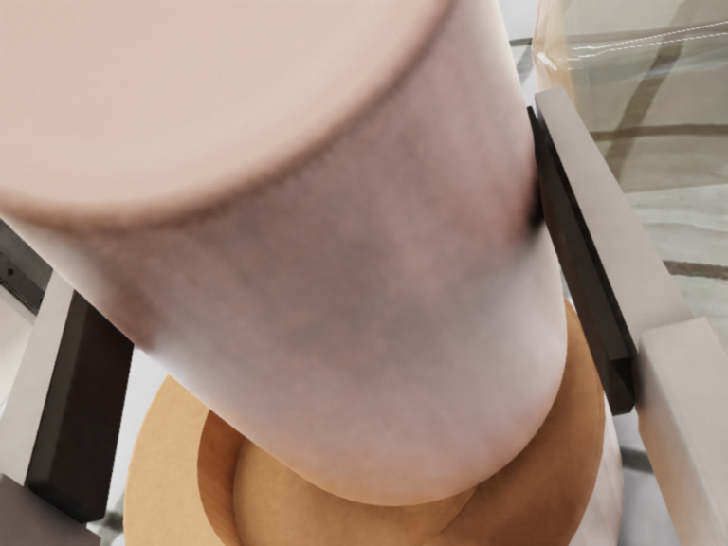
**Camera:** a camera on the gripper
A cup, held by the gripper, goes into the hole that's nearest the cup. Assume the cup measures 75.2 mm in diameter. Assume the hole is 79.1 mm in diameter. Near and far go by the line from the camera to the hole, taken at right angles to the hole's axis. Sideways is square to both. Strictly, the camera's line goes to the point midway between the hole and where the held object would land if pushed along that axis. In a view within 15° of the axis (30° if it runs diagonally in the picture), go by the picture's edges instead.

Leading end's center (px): (397, 336)
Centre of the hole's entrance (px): (341, 414)
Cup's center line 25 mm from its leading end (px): (371, 293)
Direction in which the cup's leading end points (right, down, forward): [0.25, 0.42, 0.87]
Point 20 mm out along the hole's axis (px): (307, 369)
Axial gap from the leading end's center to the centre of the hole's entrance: 14 mm
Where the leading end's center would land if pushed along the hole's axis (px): (416, 369)
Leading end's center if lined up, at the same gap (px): (318, 383)
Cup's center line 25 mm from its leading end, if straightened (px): (357, 266)
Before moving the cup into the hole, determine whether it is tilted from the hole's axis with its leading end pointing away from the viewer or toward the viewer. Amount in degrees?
18 degrees away
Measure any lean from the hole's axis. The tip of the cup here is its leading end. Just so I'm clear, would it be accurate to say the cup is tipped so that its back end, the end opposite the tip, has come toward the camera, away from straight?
Yes
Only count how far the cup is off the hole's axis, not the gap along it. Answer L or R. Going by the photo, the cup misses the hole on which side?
R
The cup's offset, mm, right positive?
21 mm
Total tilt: 18 degrees
